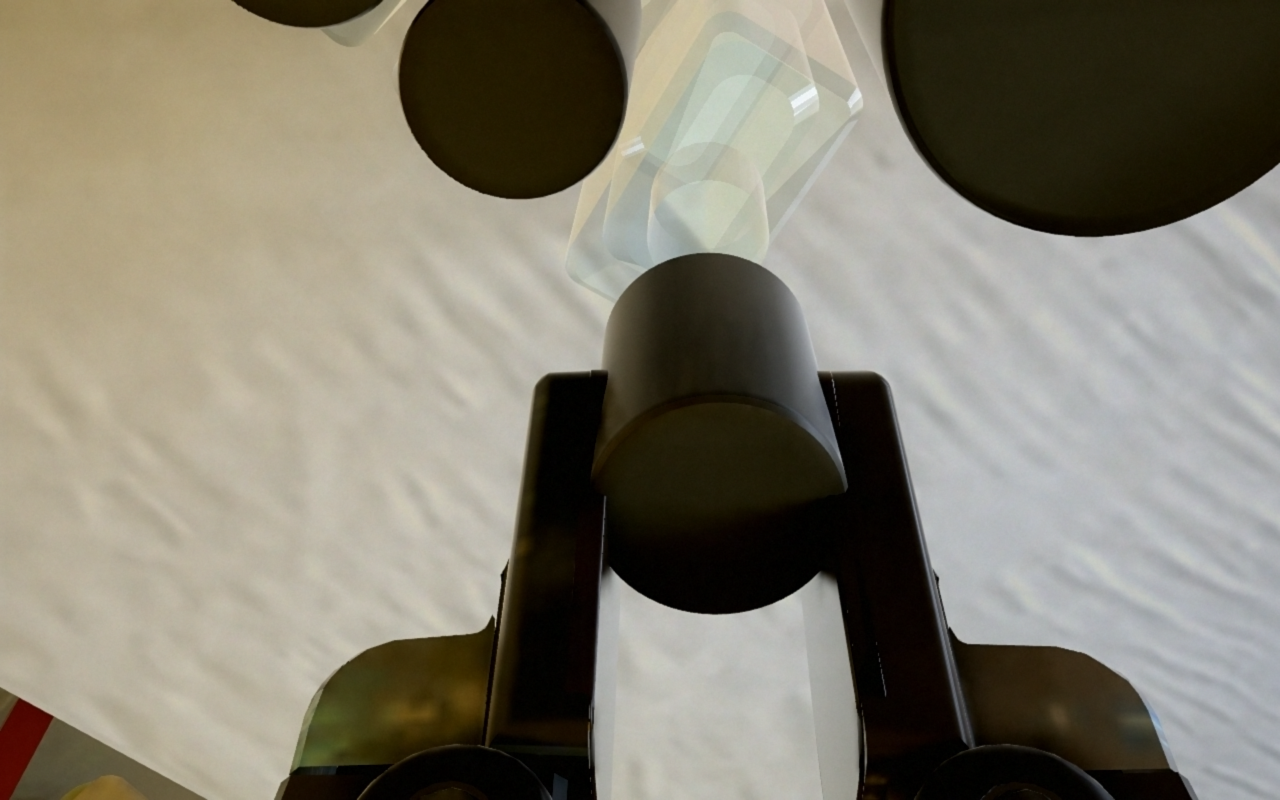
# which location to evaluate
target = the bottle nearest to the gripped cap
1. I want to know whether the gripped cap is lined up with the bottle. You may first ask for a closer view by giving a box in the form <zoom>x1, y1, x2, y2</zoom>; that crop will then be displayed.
<zoom>360, 110, 940, 690</zoom>
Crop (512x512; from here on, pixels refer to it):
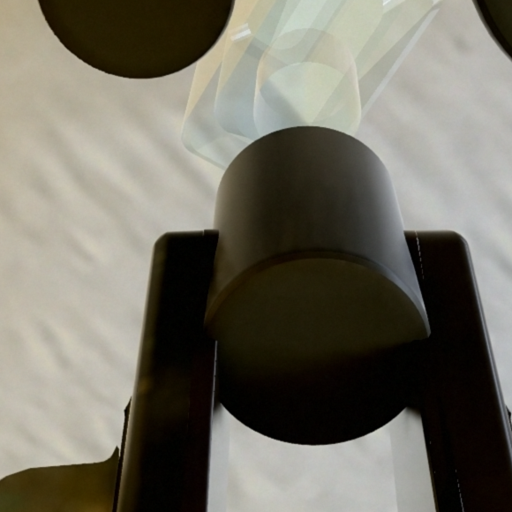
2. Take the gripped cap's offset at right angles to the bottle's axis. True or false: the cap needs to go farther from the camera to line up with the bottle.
False
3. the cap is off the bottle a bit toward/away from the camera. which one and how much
away, 4.8 mm
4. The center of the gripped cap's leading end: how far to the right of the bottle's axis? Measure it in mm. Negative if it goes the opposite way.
-0.3
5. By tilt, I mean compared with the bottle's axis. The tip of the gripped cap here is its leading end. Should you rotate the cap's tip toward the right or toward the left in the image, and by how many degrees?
Toward the right, 2°
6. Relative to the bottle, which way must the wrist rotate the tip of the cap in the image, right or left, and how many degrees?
Right, 2 degrees
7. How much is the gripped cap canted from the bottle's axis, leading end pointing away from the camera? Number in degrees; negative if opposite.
2
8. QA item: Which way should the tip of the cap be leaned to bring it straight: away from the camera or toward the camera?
The tip should be leaned 2° toward the camera.
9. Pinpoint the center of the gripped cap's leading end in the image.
(305, 210)
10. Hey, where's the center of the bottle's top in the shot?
(307, 113)
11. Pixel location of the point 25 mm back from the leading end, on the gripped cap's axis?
(314, 341)
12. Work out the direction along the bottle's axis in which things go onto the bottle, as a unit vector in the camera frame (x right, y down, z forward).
[0.04, -0.52, 0.85]
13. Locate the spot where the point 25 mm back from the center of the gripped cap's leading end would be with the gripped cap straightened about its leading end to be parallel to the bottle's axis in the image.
(306, 352)
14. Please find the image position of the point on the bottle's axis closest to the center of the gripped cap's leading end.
(307, 170)
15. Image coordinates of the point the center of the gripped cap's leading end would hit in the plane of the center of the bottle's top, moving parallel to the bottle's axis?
(305, 150)
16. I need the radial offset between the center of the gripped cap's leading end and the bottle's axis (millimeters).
4.8 mm
